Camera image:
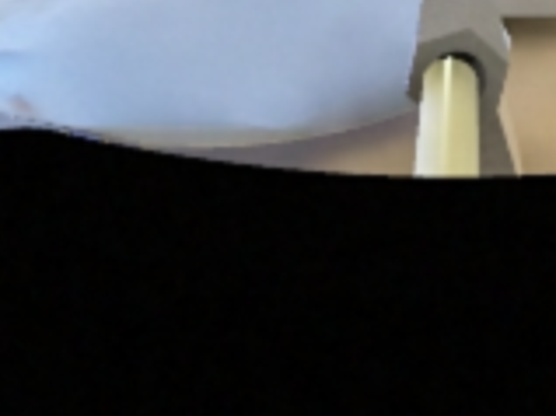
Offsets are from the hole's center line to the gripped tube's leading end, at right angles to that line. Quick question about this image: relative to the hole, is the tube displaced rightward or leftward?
It's displaced leftward.
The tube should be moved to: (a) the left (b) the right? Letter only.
b
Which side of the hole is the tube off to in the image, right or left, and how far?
Left, 1.6 mm
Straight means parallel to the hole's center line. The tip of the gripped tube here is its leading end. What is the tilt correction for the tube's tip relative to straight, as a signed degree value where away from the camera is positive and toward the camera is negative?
+9°
